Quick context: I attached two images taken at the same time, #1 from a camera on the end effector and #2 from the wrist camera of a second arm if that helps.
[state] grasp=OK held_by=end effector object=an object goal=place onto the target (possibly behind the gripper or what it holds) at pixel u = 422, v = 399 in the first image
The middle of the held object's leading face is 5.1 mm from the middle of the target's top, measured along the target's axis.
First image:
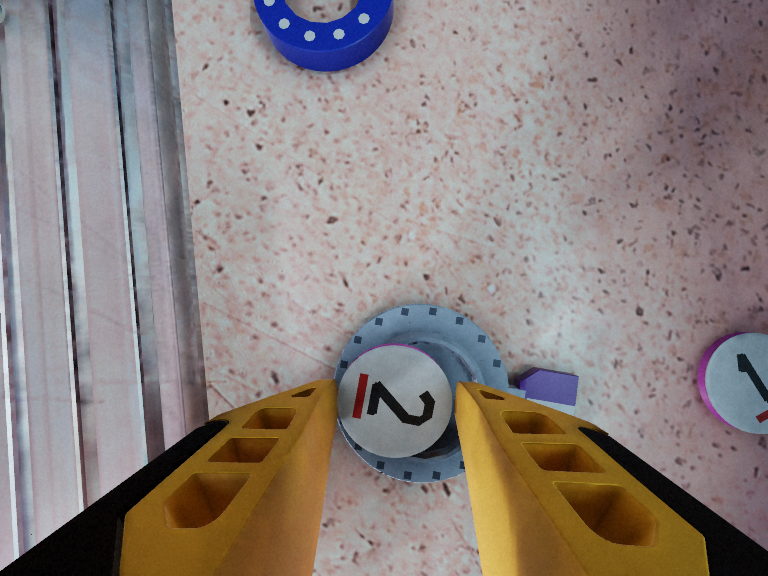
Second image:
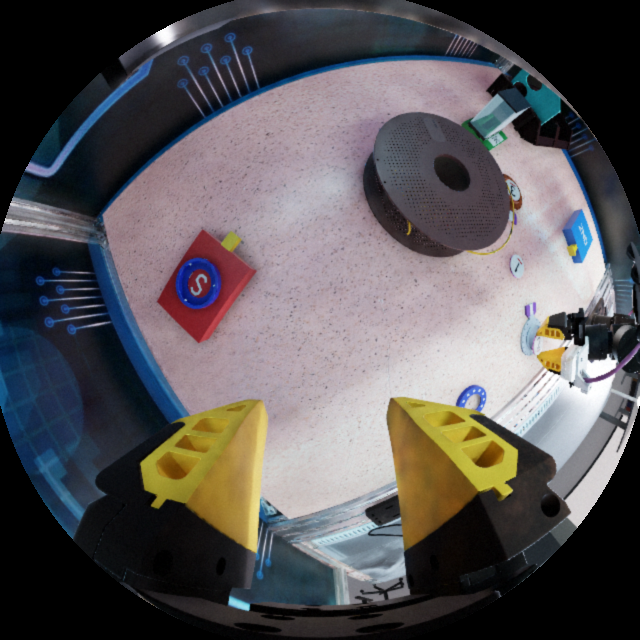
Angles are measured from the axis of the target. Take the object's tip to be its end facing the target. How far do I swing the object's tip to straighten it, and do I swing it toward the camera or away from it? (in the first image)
6°, away from the camera
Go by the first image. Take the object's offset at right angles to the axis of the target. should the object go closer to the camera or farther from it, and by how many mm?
farther from the camera, 4.2 mm
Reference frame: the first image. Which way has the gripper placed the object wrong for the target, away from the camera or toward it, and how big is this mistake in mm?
Toward the camera, 4.2 mm.
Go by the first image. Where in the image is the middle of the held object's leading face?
(394,397)
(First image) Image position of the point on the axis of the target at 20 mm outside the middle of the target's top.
(431,423)
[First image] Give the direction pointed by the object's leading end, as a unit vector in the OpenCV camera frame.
[0.03, -0.05, 1.00]
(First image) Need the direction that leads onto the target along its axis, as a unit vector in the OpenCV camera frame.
[0.02, 0.05, 1.00]
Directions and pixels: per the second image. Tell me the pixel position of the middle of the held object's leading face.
(537,343)
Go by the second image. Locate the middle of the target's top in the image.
(535,337)
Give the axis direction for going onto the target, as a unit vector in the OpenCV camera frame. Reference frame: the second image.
[-0.01, -0.11, 0.99]
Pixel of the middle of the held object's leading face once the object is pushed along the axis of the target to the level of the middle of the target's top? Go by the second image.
(535,343)
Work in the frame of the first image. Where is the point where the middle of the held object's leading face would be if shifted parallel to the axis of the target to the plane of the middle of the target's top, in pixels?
(394,392)
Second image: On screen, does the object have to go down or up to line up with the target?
Up
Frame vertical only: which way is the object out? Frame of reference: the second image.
Toward the bottom
